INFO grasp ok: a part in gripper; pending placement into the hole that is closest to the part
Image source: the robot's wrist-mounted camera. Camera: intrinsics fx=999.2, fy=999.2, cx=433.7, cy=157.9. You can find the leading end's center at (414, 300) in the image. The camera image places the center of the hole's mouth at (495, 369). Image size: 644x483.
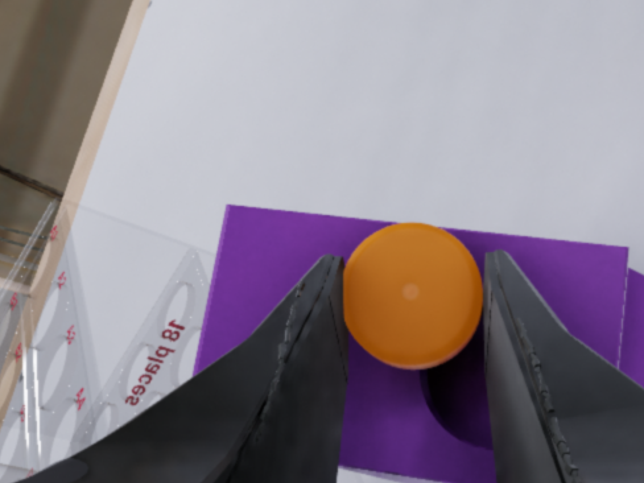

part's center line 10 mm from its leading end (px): (410, 292)
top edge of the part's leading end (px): (414, 232)
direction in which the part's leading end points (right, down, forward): [0.03, 0.25, 0.97]
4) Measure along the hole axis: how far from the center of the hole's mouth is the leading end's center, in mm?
Unclear when looking along the axis: roughly 0 to 15 mm. A look from the side would settle it.
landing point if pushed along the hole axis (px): (418, 302)
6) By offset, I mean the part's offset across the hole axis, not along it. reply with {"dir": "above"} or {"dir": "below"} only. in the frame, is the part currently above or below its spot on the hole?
{"dir": "above"}
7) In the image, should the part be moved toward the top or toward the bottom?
Bottom
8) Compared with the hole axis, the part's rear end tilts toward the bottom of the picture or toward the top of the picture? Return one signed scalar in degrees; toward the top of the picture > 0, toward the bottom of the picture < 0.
-1
